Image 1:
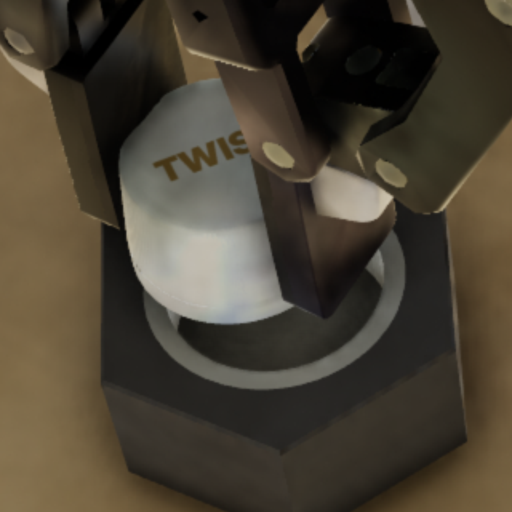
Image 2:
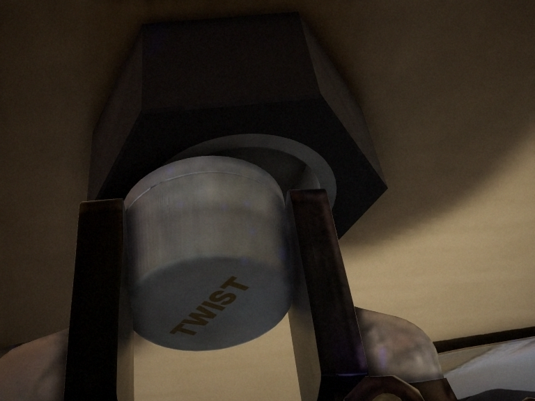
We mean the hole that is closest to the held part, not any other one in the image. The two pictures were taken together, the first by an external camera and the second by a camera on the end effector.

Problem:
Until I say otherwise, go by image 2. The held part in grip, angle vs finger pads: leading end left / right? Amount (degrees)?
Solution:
0°

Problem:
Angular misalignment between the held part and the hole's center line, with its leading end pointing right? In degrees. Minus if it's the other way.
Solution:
0

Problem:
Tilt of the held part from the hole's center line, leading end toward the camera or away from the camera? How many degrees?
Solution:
2° away

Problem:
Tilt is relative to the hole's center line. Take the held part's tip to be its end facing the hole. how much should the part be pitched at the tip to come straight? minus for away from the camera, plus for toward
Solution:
+2°

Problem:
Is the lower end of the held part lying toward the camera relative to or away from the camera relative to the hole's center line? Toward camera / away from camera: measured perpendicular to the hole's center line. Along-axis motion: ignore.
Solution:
toward

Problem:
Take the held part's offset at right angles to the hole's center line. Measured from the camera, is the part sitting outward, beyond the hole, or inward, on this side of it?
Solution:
Inward
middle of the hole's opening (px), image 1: [273, 281]
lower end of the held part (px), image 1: [236, 240]
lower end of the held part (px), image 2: [203, 215]
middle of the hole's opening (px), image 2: [239, 205]
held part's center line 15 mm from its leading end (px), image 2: [208, 277]
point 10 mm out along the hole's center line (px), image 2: [244, 244]
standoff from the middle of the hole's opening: 4 mm
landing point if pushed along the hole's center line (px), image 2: [202, 201]
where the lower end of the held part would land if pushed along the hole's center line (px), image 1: [239, 253]
